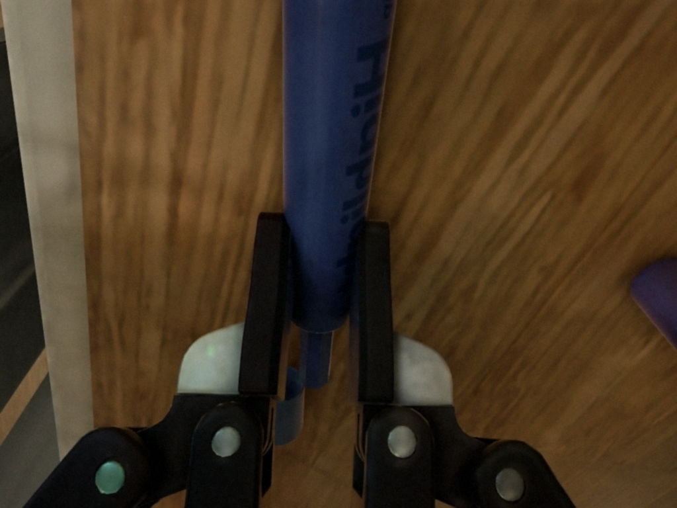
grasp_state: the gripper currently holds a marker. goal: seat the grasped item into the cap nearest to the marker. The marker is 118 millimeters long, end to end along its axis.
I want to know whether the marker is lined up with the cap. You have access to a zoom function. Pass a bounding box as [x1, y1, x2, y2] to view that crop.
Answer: [200, 278, 430, 508]
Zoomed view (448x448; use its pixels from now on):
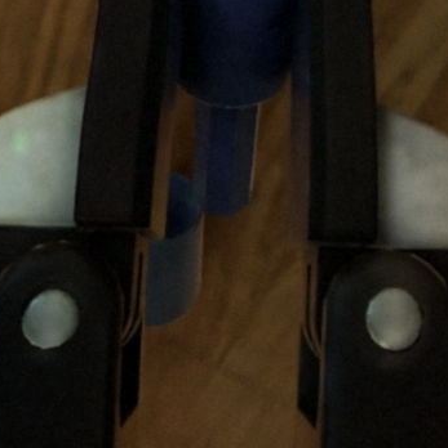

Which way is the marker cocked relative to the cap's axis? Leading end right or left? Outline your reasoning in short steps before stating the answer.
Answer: Leading end at (222, 191)
30 mm back along its center line: (232, 43)
If it were straight, that would be at (250, 45)
The difference has a component of 18.4 px left
At about 7.79 px/mm, that's 18.4 / 7.79 = 2.4 mm
Its tail end leans asin(2.4 / 30) = 5° that way, so its leading end points right
So: Right

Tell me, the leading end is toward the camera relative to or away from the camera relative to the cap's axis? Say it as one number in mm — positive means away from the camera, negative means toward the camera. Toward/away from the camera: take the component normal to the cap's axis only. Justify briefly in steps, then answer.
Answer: Leading end at (222, 191), cap at (160, 204)
Gap along the axis ≈ 17.3 mm
Pushed straight in, it lands at (209, 258)
Its miss has a component of 46.4 px toward the camera
Scale that way ≈ 5.22 px/mm
Offset = 46.4 / 5.22 = 8.9 mm
So: -8.9
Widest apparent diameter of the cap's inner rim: 79 px
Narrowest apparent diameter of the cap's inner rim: 65 px
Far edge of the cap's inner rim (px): (166, 172)
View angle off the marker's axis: 38 degrees
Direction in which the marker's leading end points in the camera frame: [-0.08, 0.80, 0.60]
